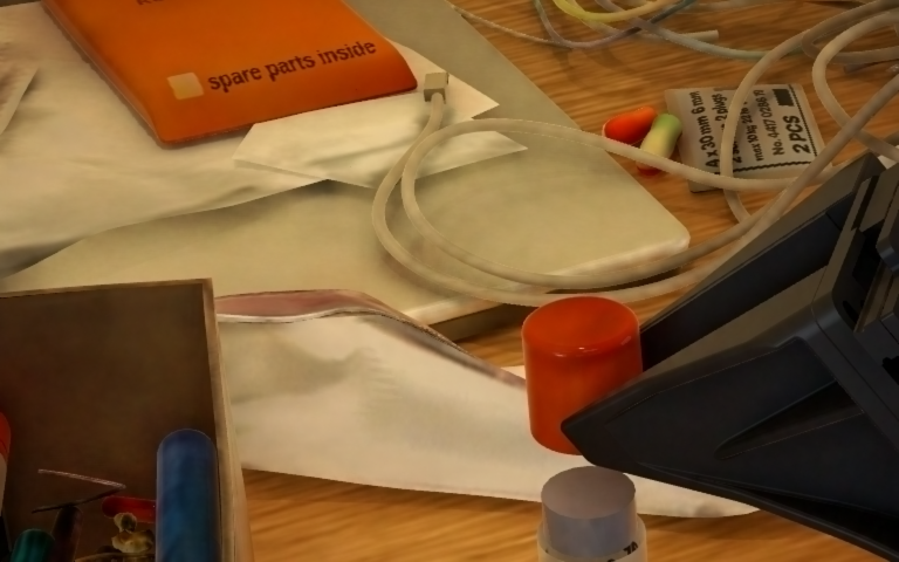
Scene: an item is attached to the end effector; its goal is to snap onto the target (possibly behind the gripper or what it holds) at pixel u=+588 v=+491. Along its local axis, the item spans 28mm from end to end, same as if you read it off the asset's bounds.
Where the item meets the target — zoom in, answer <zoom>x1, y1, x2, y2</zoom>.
<zoom>460, 282, 740, 562</zoom>
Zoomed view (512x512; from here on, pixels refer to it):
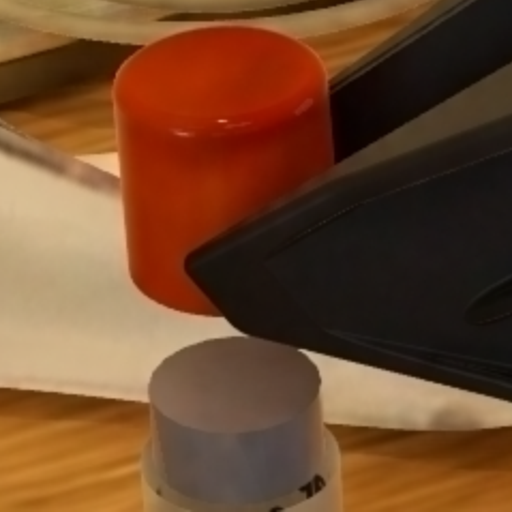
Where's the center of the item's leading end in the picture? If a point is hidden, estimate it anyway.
(235, 261)
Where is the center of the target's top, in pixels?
(234, 383)
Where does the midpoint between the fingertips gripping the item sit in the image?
(247, 233)
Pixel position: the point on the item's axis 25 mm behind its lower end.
(222, 87)
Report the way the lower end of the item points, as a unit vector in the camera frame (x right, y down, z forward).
[0.09, 0.88, 0.47]
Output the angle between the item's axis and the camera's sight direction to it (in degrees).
59°
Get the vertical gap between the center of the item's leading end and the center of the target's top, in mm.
16.0 mm
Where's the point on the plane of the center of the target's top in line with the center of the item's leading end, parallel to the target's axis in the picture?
(241, 368)
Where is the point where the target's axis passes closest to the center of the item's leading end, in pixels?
(228, 277)
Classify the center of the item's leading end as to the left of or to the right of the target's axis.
Right
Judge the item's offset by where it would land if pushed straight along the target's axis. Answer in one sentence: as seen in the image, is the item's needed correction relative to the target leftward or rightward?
Its needed correction is leftward.
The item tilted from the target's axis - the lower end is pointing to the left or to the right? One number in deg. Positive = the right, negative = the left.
+1
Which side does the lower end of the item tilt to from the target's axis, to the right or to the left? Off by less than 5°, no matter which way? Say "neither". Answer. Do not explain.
neither
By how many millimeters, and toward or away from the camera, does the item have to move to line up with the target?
3.5 mm toward the camera.
